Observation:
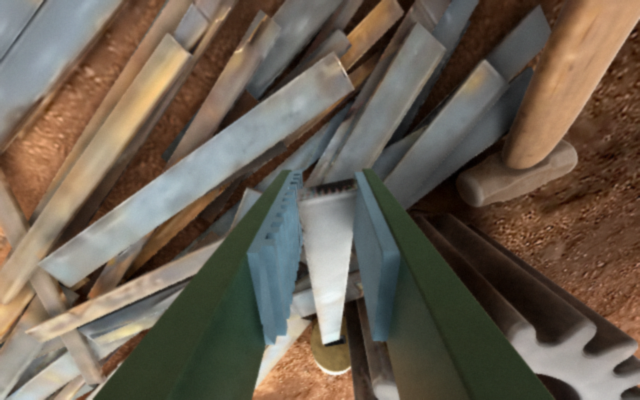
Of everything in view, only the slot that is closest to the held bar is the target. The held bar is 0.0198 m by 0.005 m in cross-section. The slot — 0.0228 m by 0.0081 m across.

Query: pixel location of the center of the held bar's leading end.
(330, 339)

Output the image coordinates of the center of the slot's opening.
(335, 340)

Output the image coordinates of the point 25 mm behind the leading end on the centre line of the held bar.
(330, 334)

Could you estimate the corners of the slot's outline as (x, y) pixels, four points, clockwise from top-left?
(324, 338), (344, 335), (345, 343), (325, 346)

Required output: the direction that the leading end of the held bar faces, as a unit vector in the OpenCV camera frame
[0.04, 0.67, 0.74]

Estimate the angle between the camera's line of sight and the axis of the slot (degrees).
11

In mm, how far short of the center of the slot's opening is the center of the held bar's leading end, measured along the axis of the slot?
Hard to tell from nearly end-on: about 0 to 20 mm. A look from the side would help.

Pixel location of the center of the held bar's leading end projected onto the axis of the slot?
(335, 339)

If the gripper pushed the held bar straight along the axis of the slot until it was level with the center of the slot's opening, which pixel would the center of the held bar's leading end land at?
(330, 341)

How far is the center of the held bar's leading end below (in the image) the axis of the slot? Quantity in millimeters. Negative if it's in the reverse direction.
+0.4

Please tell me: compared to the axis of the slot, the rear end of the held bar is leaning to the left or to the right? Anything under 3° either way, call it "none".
none

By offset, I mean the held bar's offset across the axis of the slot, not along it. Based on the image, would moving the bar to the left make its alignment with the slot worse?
Yes

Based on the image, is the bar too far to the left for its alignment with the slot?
Yes

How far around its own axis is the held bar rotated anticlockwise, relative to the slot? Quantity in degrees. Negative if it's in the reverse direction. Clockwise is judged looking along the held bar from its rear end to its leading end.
+7

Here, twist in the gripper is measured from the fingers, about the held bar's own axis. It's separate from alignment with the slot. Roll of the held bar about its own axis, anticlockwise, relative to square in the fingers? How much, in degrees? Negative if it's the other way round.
+15

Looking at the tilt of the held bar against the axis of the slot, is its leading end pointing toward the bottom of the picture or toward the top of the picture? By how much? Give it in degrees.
1° up
